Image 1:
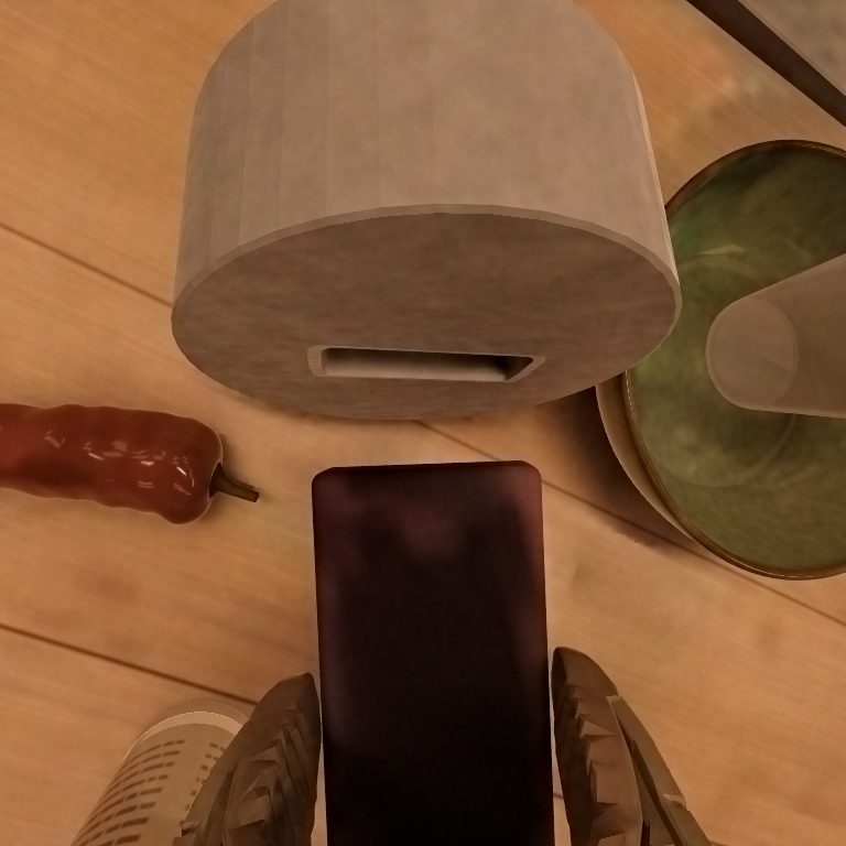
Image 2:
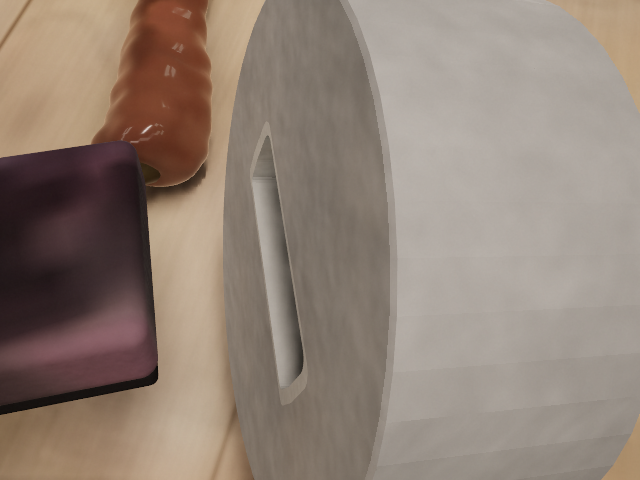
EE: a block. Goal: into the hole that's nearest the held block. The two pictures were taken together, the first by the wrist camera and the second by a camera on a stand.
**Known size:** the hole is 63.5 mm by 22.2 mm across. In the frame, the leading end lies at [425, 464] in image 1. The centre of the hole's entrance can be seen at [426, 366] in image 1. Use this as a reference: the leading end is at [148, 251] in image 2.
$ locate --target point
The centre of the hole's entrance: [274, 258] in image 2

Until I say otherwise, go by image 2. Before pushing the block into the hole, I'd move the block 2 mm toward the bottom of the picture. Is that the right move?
Not yet. Swing the block's tail end 9° toward the top of the picture and 11° nearer to the camera, pivoting on its leading end. Roll it 15° clockwise, as seen from its tail end. Then make that move, and guide it straight in.
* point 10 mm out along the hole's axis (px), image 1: [428, 397]
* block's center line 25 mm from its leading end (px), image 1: [429, 550]
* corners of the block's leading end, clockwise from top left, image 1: [311, 472], [330, 464], [525, 457], [539, 464]
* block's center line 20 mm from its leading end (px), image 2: [60, 265]
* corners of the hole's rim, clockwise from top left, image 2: [268, 128], [305, 367], [281, 395], [251, 176]
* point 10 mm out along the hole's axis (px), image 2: [235, 259]
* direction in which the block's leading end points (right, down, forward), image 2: [0.98, -0.17, 0.14]
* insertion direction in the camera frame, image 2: [0.94, -0.01, 0.33]
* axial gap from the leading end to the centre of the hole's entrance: 31 mm
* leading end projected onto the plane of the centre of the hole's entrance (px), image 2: [274, 249]
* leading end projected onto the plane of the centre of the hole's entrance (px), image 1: [421, 364]
